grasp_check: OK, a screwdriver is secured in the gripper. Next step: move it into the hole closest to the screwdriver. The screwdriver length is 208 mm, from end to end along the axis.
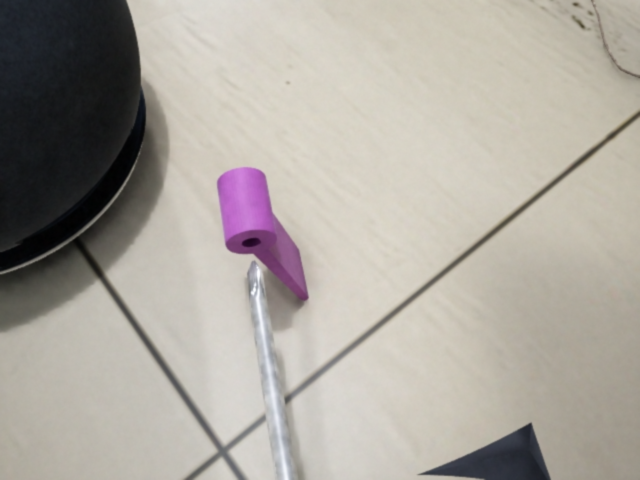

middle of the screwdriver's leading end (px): [253, 261]
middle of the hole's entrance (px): [251, 242]
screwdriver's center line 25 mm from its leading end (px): [263, 327]
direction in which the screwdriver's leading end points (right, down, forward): [-0.19, -0.76, 0.62]
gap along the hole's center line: 7 mm
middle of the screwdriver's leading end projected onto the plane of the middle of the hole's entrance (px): [250, 242]

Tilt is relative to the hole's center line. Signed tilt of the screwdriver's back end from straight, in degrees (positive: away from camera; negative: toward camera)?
-12°

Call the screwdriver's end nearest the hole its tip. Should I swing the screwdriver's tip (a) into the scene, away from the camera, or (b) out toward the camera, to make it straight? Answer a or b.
b

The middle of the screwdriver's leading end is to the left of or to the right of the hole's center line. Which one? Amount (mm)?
0 mm

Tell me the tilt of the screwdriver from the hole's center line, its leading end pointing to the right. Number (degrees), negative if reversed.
0
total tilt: 12°
